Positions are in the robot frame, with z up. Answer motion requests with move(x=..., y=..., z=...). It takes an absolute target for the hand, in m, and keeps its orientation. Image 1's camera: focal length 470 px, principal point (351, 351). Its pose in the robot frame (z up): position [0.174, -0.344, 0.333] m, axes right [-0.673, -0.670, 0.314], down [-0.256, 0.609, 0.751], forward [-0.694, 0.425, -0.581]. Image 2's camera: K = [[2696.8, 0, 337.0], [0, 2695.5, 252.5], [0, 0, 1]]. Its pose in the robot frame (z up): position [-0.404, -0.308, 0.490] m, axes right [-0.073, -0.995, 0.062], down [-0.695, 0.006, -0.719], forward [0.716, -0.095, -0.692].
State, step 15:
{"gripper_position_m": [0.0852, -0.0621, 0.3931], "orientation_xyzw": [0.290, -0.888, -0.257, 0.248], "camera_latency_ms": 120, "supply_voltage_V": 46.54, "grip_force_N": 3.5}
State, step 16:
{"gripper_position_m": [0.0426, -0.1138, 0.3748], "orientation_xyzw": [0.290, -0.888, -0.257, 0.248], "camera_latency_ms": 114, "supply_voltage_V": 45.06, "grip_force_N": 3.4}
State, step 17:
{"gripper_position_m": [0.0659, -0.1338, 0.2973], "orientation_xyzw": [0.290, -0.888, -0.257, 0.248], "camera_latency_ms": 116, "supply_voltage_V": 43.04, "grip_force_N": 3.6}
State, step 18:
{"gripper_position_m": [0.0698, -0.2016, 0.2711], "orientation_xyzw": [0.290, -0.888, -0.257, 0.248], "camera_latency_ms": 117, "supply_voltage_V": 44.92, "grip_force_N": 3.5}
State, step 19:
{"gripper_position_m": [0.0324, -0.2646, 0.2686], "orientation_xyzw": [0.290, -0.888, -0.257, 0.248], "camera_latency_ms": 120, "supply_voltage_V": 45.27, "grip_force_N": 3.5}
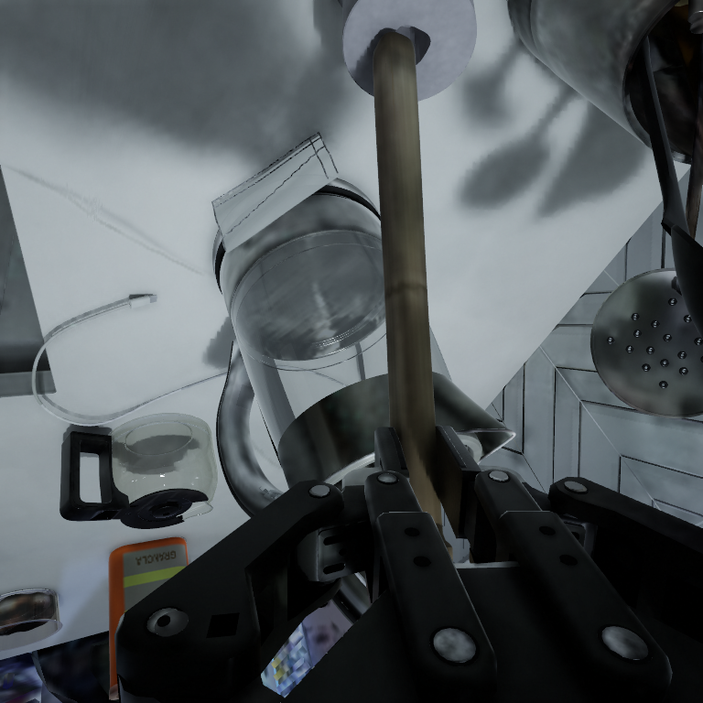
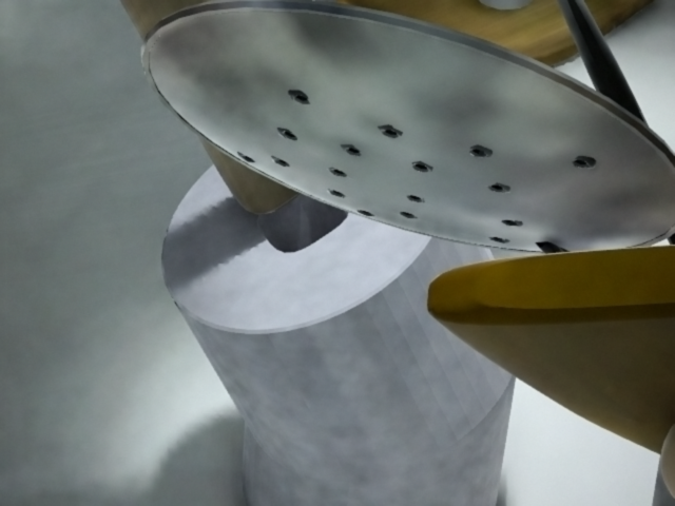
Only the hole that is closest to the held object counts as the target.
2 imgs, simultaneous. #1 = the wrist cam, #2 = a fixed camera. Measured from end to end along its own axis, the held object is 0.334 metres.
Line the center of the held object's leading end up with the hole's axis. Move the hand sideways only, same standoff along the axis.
move(x=0.0252, y=-0.2686, z=0.2706)
